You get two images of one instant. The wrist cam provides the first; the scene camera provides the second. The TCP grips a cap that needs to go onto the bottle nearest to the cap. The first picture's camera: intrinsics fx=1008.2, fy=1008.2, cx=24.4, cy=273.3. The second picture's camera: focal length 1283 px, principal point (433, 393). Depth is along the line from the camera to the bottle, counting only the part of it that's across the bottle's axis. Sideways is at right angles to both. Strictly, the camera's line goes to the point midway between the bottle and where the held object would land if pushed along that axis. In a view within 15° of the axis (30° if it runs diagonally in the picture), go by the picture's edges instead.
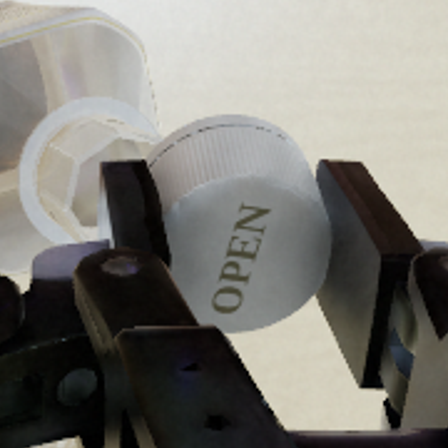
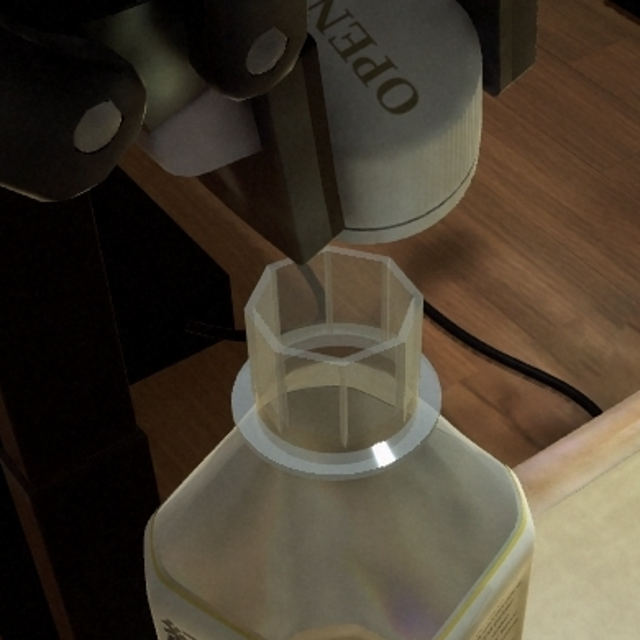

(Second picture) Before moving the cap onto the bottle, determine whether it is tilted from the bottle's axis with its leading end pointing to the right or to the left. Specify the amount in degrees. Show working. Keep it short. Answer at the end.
Leading end at (367, 145)
20 mm back along its center line: (361, 57)
If it were straight, that would be at (366, 14)
The difference has a component of 6.0 px to the left
At about 8.02 px/mm, that's 6.0 / 8.02 = 0.7 mm
Its tail end leans asin(0.7 / 20) = 2° that way, so its leading end points to the right
Final answer: right, 2°
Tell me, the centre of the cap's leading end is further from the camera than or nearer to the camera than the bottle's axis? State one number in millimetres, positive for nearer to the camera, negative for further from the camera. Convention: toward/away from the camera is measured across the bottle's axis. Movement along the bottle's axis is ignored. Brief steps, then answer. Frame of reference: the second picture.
The second picture: leading end at (367, 145), bottle at (334, 302)
The first picture: leading end at (221, 196), bottle at (127, 195)
Let g be the gap along the axis, d the offset away from the second picture's camera, and s the offset to the right in the second picture
s ≈ 4.8 mm
In the second picture it looks 21.5 mm out along the axis: 0.74 g + 0.68 d - 0.01 s = 21.5
In the first picture it looks -8.1 mm across the axis (down is positive): -0.99 d + 0.15 s = -8.1
Solving: g = 20.9 mm, d = 8.9 mm
Final answer: -8.9
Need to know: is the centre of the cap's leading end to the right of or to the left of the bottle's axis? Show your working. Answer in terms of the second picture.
Leading end at (367, 145), bottle at (334, 302)
Gap along the axis ≈ 21.0 mm
Pushed straight on, it lands at (367, 261)
Its miss has a component of 32.9 px to the right
Scale that way ≈ 6.81 px/mm
Offset = 32.9 / 6.81 = 4.8 mm
Final answer: right
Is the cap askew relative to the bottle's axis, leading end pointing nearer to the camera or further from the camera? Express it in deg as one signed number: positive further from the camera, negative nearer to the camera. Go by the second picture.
22
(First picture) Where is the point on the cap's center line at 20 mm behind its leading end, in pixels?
(239, 255)
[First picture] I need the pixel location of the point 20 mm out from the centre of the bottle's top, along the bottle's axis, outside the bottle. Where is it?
(167, 219)
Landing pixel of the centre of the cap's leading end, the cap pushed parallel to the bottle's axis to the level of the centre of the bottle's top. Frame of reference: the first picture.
(173, 173)
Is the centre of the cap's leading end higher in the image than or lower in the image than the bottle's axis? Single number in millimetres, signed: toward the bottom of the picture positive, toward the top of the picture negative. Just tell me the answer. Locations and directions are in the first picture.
-7.8
